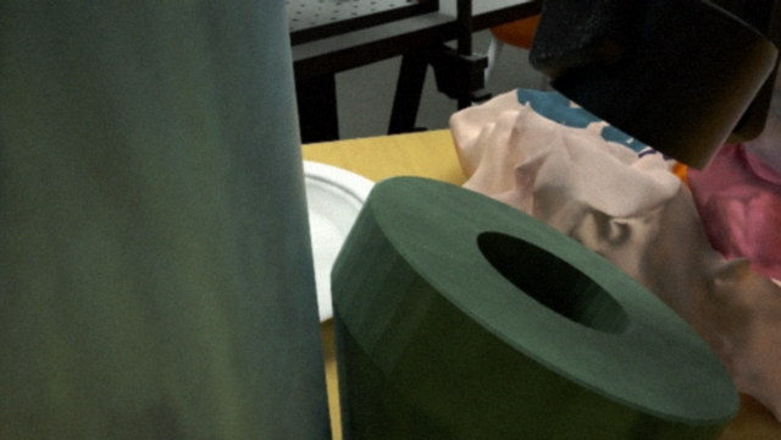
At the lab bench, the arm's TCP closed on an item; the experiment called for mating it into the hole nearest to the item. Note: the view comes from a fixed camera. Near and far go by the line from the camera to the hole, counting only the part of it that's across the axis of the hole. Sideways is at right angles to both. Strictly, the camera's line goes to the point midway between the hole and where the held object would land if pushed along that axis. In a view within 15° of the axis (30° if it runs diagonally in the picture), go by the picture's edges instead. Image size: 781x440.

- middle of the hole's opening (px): (553, 279)
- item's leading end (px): (624, 126)
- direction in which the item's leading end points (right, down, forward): [-0.47, 0.83, 0.31]
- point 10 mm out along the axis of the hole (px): (577, 241)
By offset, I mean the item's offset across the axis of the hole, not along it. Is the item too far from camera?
Yes
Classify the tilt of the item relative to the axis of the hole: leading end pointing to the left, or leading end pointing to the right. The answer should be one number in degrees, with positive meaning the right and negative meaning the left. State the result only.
-1
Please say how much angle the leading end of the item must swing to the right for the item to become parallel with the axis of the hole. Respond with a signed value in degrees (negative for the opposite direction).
1
